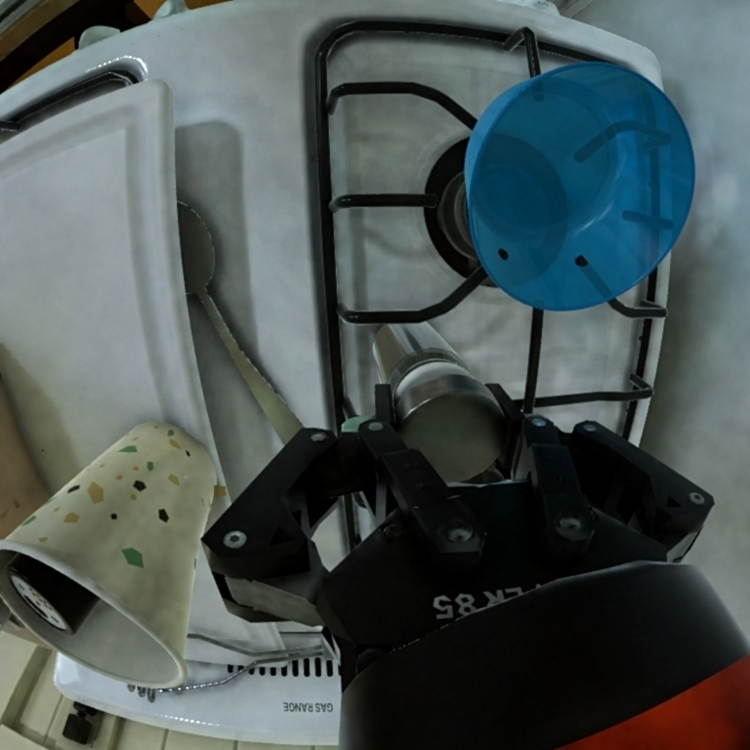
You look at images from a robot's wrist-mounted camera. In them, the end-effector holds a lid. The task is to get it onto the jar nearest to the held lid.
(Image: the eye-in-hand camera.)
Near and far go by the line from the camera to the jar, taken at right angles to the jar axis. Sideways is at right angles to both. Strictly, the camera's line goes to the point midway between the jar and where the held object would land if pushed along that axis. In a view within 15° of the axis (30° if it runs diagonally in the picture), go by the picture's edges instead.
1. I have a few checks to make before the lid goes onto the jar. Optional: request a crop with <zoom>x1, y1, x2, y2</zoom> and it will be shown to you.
<zoom>350, 310, 550, 510</zoom>
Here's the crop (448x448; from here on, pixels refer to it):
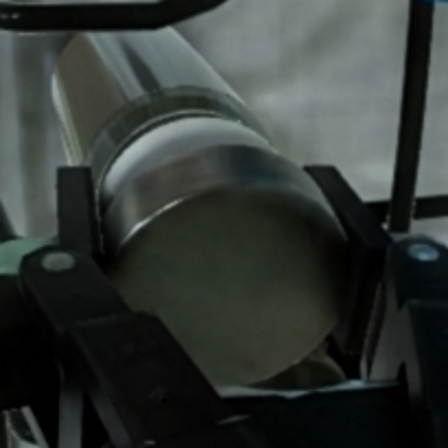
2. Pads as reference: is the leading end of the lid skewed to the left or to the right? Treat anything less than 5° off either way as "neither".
neither
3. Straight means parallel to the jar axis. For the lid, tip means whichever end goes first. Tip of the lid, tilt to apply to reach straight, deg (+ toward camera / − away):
-5°
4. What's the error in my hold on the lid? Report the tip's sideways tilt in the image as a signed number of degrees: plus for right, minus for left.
6°
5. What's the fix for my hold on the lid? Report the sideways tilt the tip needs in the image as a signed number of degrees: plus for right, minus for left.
-6°
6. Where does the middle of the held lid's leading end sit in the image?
(214, 250)
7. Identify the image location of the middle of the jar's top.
(201, 224)
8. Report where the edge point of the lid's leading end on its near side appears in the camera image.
(163, 157)
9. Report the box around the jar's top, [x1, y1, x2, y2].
[99, 128, 298, 312]
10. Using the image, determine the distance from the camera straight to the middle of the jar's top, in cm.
16.4 cm
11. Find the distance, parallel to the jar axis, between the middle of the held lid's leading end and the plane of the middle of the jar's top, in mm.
10.2 mm
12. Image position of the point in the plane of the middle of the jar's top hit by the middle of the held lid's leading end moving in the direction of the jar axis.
(201, 225)
